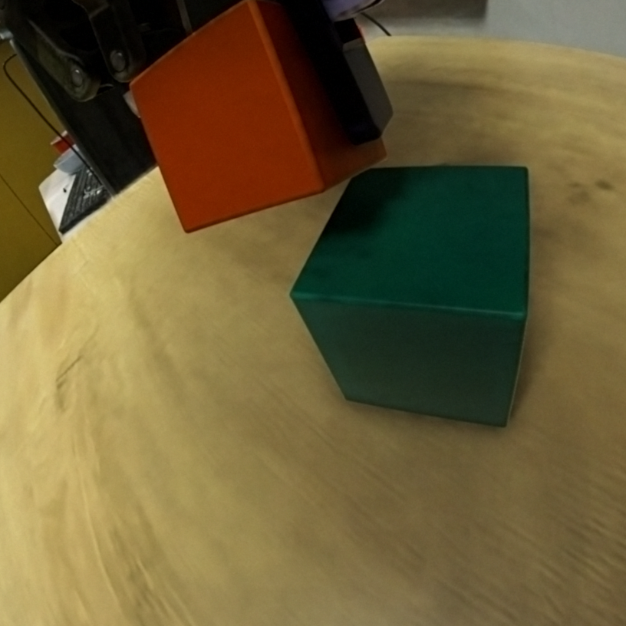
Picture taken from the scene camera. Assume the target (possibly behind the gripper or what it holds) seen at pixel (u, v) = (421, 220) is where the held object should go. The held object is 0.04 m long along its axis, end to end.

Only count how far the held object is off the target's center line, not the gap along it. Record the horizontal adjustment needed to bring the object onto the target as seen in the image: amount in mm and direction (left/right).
27 mm right
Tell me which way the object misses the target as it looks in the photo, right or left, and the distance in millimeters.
Left, 27 millimeters
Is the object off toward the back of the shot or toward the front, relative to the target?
Toward the back
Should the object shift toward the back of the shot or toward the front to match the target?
Toward the front
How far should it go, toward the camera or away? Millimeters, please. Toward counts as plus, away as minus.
+12 mm
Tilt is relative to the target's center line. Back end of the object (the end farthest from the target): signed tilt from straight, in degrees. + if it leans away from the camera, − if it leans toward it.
25°
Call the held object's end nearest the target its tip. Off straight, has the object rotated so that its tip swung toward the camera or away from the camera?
Toward the camera
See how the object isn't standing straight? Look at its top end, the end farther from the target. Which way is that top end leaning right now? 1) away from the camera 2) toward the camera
1
